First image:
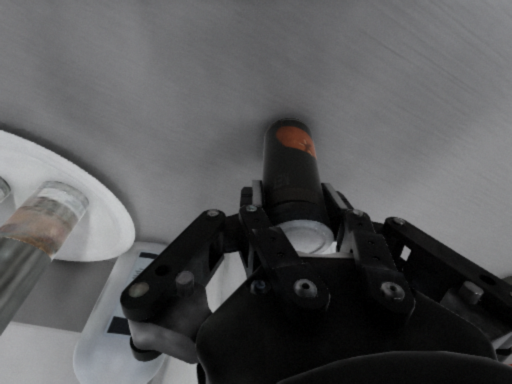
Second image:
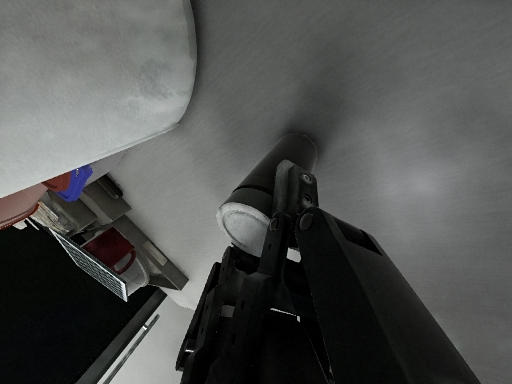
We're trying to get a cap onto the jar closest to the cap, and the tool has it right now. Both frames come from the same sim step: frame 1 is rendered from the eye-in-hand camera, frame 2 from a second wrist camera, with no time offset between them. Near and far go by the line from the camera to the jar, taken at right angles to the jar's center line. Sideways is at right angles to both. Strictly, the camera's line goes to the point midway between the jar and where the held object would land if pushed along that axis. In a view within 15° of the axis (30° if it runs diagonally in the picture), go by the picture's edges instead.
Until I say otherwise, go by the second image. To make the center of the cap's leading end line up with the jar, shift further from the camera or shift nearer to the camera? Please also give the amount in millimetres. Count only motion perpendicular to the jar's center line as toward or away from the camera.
0 mm
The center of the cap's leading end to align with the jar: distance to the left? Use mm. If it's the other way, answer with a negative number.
0
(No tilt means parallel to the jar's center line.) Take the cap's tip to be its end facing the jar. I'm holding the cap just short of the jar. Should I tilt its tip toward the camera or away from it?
Away from the camera.
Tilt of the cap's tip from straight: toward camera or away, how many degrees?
Toward, 4°
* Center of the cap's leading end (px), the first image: x=294, y=224
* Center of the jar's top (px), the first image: x=293, y=222
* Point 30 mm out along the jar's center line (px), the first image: x=295, y=268
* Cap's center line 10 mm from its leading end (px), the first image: x=296, y=238
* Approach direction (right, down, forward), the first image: [0.05, -0.72, 0.69]
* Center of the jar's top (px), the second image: x=259, y=213
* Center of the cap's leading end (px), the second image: x=258, y=216
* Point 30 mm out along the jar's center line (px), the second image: x=234, y=255
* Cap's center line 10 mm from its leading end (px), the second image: x=250, y=229
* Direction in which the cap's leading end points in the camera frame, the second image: [0.45, -0.59, 0.68]
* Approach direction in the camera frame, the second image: [0.40, -0.55, 0.73]
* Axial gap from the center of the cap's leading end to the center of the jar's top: 2 mm
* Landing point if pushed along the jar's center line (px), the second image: x=259, y=214
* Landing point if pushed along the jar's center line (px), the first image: x=293, y=221
